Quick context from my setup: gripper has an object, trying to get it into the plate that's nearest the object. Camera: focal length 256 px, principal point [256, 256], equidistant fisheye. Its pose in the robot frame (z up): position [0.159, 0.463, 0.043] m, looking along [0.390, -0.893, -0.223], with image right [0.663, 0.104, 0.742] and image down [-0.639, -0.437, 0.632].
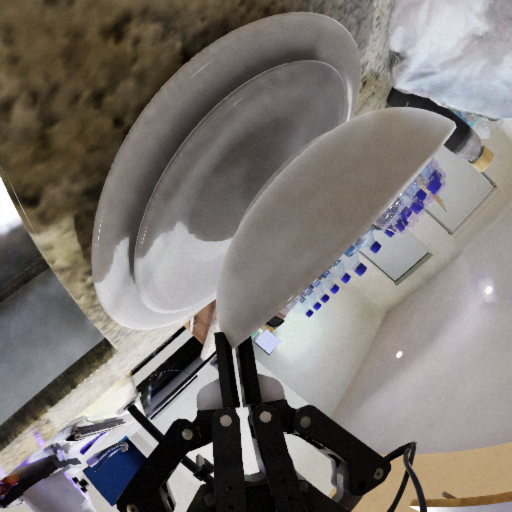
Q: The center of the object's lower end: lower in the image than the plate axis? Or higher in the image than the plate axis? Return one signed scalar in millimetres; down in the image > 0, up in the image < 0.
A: -22.5

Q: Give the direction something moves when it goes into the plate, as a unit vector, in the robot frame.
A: [0.00, 0.00, -1.00]

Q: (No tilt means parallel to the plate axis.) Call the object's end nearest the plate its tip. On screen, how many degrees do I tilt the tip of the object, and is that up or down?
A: 7°, down

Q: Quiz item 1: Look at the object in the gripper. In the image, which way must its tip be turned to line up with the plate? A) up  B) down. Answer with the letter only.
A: B

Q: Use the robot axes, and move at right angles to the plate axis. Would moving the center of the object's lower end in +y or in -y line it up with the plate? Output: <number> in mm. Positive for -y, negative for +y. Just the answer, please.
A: 14.0

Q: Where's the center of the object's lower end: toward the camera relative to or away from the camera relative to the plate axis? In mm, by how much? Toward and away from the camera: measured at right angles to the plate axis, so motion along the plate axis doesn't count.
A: Can't tell exactly from this view: probably between 2.0 mm toward and 8.0 mm away. A closer look or another angle would help.

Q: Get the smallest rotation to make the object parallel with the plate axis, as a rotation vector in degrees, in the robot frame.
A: [-4, 6, 0]
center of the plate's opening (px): [263, 205]
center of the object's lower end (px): [296, 190]
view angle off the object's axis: 75°
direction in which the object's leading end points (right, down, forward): [-0.66, -0.72, 0.20]
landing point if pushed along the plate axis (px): [282, 180]
